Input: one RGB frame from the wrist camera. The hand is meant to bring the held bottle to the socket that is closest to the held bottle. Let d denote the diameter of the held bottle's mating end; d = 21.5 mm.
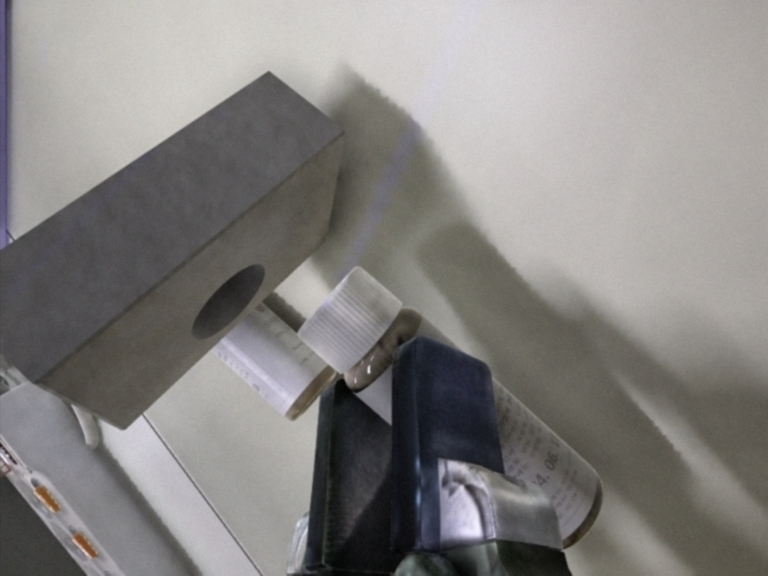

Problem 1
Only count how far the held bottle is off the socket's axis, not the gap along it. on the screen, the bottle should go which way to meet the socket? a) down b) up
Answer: a
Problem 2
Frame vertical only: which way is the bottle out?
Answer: Toward the top
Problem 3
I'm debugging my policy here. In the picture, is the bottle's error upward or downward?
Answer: Upward
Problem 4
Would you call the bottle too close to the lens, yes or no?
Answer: Yes
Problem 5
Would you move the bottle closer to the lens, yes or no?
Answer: No
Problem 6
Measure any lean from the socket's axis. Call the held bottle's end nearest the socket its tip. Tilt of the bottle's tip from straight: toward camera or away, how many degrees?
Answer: Toward, 13°
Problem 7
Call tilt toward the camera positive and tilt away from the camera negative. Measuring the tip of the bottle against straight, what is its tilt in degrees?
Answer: +13°
